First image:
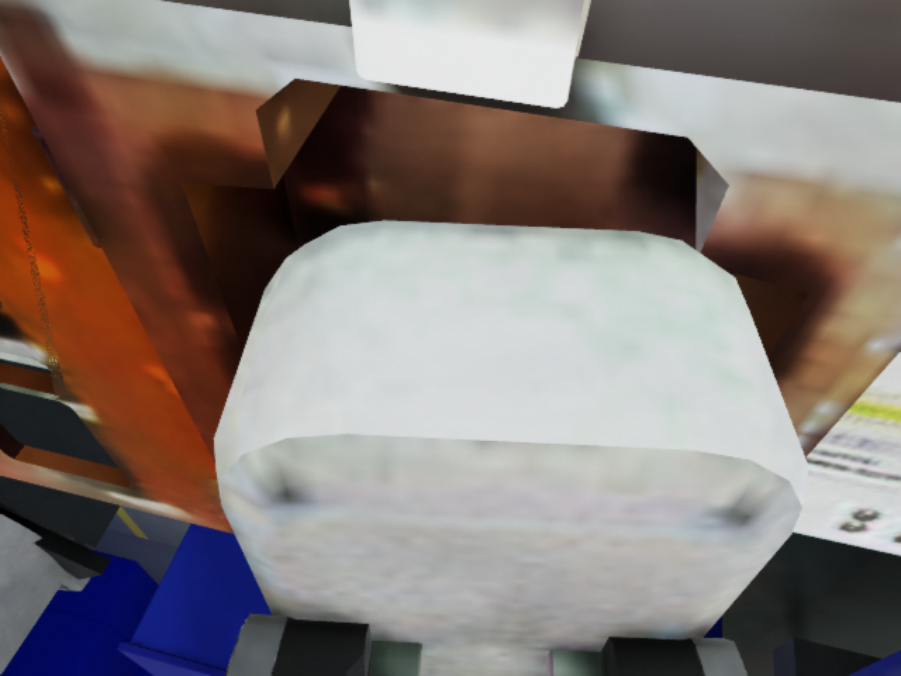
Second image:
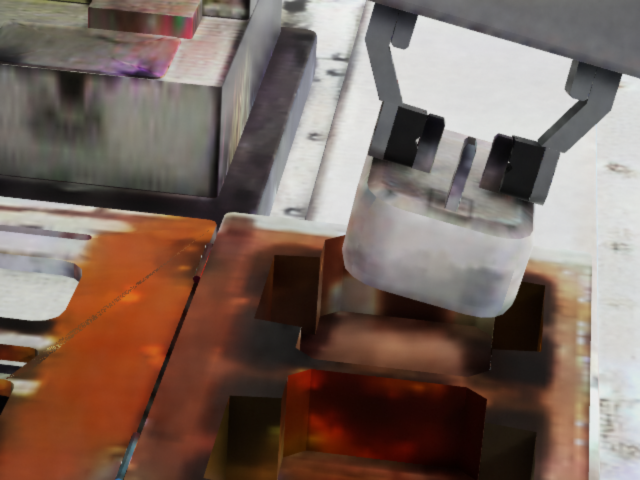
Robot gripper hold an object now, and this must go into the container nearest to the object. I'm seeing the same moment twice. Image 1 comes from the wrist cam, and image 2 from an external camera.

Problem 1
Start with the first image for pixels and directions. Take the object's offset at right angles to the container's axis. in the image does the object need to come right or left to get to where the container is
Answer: left
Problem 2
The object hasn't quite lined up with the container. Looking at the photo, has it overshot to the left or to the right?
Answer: It has overshot to the right.
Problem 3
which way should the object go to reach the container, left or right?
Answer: left
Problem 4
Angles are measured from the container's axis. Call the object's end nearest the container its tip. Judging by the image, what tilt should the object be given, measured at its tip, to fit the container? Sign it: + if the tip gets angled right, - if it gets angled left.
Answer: 11°
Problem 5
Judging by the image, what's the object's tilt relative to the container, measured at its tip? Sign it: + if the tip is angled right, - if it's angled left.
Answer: -11°
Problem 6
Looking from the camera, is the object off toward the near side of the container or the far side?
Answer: Near side
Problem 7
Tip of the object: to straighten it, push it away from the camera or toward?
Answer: Toward
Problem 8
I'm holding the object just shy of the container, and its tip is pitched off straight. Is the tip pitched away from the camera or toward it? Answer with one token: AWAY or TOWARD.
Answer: AWAY
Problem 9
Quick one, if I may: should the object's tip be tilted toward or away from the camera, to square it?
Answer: Toward
